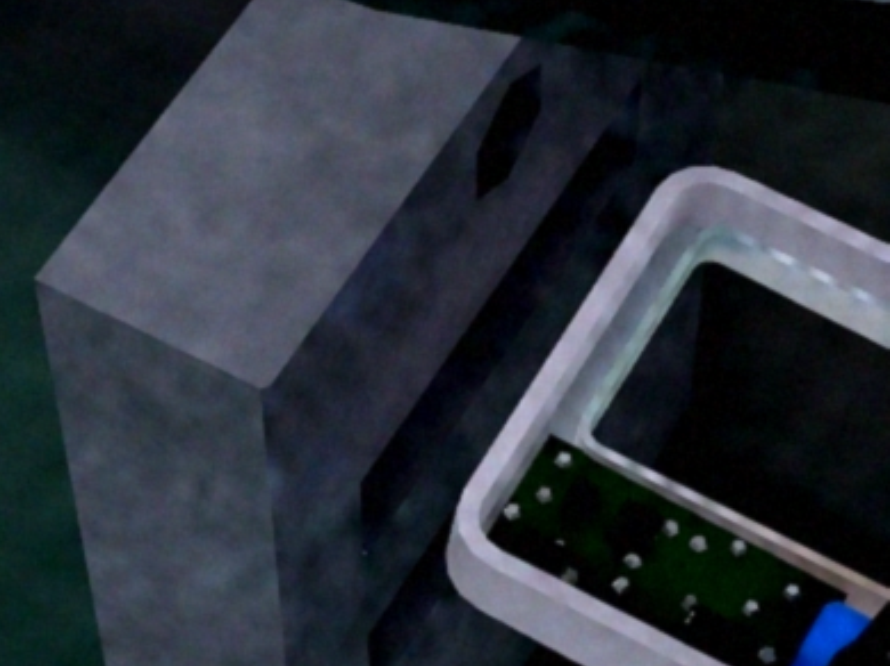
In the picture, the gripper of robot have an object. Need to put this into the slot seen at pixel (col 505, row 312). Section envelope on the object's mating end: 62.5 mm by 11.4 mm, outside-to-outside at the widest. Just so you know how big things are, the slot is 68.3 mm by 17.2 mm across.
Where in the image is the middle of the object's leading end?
[556, 359]
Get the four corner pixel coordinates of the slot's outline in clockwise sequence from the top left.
[641, 76], [635, 160], [363, 560], [360, 483]
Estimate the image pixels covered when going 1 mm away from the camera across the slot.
2.2
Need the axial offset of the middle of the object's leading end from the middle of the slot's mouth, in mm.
12
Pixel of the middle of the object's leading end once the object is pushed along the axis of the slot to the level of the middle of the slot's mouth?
[467, 317]
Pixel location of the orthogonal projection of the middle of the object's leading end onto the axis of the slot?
[592, 353]
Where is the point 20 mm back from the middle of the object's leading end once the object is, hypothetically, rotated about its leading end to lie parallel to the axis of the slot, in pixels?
[710, 431]
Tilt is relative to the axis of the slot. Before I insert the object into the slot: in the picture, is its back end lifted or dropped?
Dropped
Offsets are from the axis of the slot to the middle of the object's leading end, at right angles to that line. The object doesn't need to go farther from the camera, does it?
Yes, it does.
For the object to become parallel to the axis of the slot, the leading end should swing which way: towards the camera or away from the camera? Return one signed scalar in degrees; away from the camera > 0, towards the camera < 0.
+7
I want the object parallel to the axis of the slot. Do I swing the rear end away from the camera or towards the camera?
towards
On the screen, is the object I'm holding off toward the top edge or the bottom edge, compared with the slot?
bottom
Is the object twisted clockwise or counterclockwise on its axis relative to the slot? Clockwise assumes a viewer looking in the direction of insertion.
clockwise
